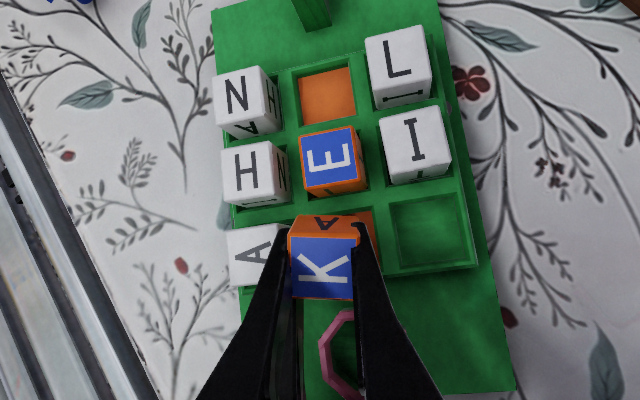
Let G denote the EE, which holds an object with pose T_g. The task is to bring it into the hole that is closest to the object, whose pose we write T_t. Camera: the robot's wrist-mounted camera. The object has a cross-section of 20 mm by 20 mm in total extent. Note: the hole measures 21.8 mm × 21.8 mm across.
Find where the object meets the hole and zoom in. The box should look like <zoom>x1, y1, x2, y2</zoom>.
<zoom>240, 150, 410, 320</zoom>
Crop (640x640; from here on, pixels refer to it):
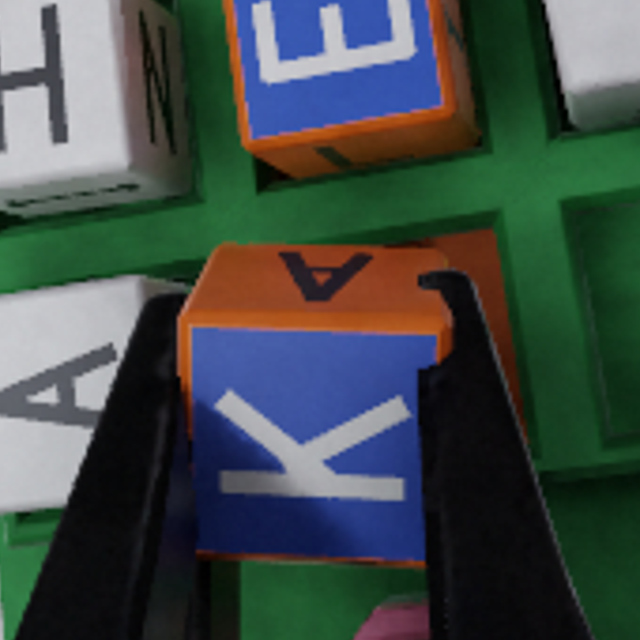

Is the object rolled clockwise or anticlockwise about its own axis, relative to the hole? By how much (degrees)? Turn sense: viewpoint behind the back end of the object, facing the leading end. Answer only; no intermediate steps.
clockwise, 12 degrees

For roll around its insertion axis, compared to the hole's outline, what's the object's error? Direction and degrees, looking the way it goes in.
Clockwise 12°

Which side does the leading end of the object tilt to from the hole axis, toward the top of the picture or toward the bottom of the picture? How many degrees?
up, 20 degrees

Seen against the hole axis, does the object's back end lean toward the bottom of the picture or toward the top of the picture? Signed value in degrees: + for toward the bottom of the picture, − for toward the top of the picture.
20

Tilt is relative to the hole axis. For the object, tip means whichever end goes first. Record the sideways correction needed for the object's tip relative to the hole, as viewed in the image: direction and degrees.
Right, 8°

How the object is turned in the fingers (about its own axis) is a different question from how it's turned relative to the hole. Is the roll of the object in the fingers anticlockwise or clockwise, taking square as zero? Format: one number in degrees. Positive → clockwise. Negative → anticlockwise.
6

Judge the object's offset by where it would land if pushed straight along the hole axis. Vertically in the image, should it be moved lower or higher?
Higher

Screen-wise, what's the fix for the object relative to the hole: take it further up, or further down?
Take it further up on the screen.
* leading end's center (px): [327, 353]
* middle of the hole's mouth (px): [399, 349]
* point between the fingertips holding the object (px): [315, 329]
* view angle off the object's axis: 20 degrees
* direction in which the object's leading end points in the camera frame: [0.08, -0.22, 0.97]

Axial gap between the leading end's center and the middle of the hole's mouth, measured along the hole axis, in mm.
Unclear when looking along the axis: roughly 6 to 21 mm. A look from the side would settle it.
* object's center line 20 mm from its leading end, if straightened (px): [271, 350]
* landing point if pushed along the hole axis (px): [362, 355]
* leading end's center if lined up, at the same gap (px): [369, 346]
